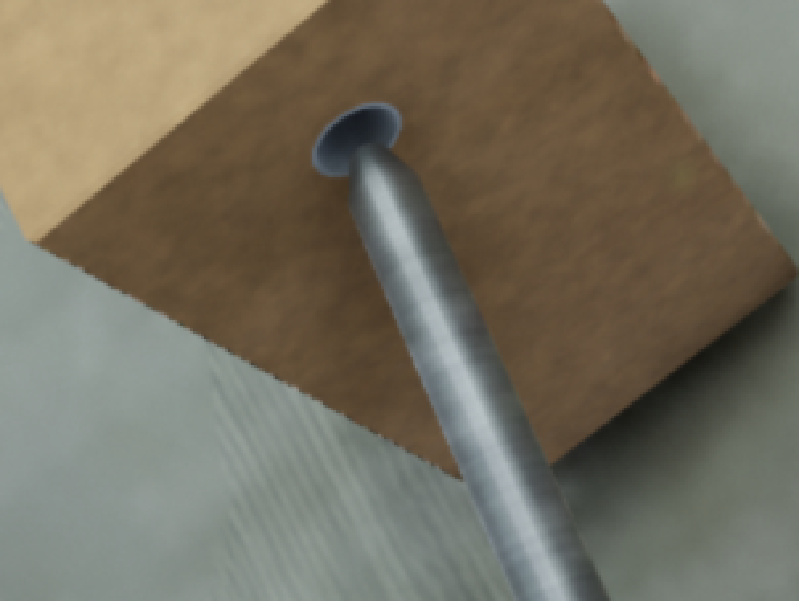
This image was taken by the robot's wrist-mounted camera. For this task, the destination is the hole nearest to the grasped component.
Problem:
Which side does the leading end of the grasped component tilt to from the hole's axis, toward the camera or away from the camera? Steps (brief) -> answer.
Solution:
If it were straight, the grasped component would be seen about 55° from end-on
It's seen about 61° from end-on
Its back end leans 61 - 55 = 6° away from the camera, so its leading end points toward the camera
Answer: toward
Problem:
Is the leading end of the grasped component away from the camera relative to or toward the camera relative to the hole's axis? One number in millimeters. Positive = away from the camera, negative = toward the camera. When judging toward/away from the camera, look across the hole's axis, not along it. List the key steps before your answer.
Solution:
Leading end at (366, 151), hole at (357, 140)
Gap along the axis ≈ 1.2 mm
Pushed straight in, it lands at (359, 141)
Its miss has a component of 1.9 px away from the camera
Scale that way ≈ 7.38 px/mm
Offset = 1.9 / 7.38 = 0.3 mm
Answer: +0.3
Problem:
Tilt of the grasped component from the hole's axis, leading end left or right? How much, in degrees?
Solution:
right, 9 deg
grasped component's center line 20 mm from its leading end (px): (462, 370)
